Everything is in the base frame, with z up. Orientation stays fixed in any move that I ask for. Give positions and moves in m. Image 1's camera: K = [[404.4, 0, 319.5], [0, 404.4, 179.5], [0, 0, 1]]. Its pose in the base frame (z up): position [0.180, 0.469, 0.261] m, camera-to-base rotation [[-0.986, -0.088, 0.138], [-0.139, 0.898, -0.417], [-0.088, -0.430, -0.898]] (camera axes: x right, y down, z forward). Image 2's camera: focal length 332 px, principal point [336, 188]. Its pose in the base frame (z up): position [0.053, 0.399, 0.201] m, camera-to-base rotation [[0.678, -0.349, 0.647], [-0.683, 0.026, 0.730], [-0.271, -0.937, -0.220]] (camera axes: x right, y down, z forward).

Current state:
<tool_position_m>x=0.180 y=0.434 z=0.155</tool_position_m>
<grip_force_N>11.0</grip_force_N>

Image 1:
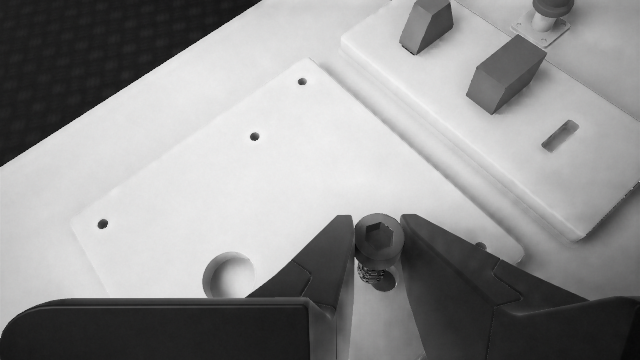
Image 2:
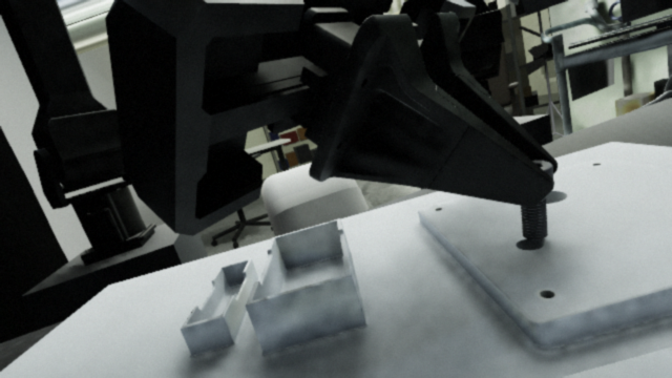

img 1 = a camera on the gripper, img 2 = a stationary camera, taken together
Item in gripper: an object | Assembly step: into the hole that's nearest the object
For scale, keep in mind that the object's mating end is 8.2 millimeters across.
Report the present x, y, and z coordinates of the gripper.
x=0.180 y=0.434 z=0.155
